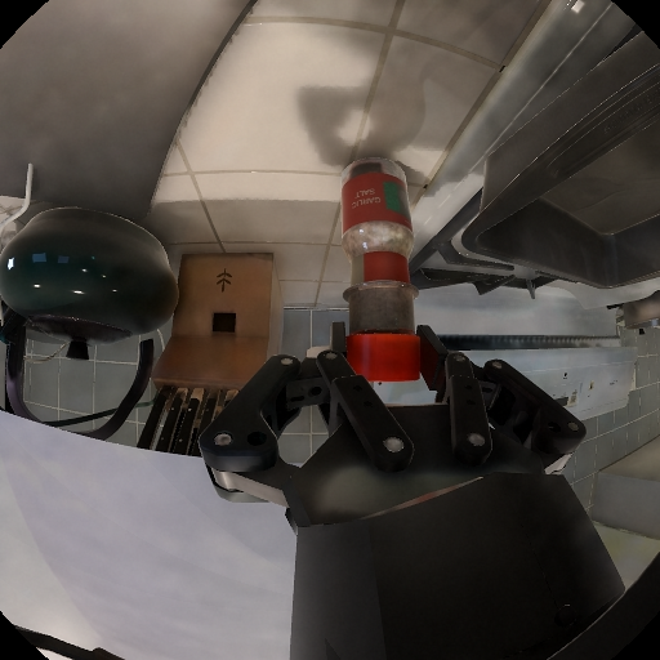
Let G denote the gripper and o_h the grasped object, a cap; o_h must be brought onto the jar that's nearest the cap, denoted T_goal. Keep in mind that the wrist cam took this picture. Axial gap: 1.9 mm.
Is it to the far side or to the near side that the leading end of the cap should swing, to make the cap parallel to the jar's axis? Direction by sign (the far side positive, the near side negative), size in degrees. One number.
4
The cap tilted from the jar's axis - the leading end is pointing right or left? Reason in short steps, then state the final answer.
Leading end at [381, 337]
20 mm back along its center line: [381, 373]
If it were straight, that would be at [382, 373]
The difference has a component of 1.1 px left
At about 1.81 px/mm, that's 1.1 / 1.81 = 0.6 mm
Its rear end leans asin(0.6 / 20) = 2° that way, so its leading end points right
Final answer: right
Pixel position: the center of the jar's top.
[382, 334]
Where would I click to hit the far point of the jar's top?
[382, 339]
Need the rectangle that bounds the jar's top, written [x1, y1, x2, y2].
[349, 328, 415, 339]
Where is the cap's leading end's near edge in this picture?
[381, 333]
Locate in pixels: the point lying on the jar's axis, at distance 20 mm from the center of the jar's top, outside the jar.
[383, 370]
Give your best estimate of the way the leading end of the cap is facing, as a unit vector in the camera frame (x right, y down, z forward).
[0.02, -0.99, 0.12]
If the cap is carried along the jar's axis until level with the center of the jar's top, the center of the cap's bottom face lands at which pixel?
[381, 334]
